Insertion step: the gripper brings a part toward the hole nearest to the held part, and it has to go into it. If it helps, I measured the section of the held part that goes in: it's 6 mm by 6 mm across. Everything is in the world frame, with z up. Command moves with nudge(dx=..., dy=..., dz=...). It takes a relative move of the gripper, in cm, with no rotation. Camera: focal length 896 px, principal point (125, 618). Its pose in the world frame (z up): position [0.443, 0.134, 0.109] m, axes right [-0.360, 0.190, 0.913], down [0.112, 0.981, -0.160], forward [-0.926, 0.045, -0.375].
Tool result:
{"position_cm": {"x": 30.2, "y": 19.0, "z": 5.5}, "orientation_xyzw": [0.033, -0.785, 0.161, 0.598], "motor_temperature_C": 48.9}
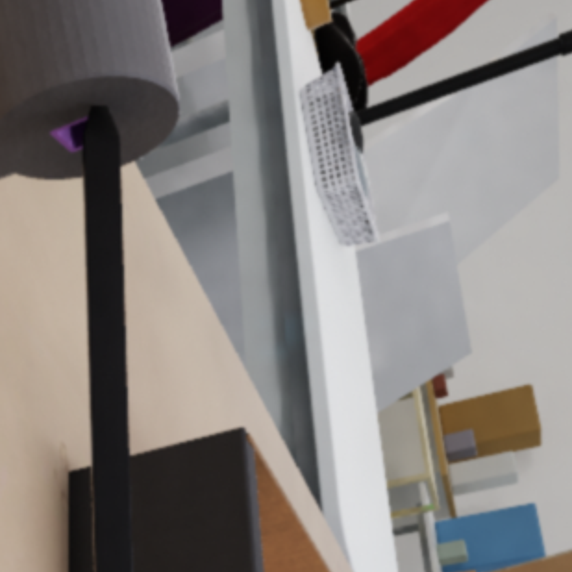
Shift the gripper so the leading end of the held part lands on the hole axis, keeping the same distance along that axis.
nudge(dx=-0.6, dy=0.0, dz=-0.5)
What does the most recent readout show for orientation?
[0.033, -0.785, 0.161, 0.598]
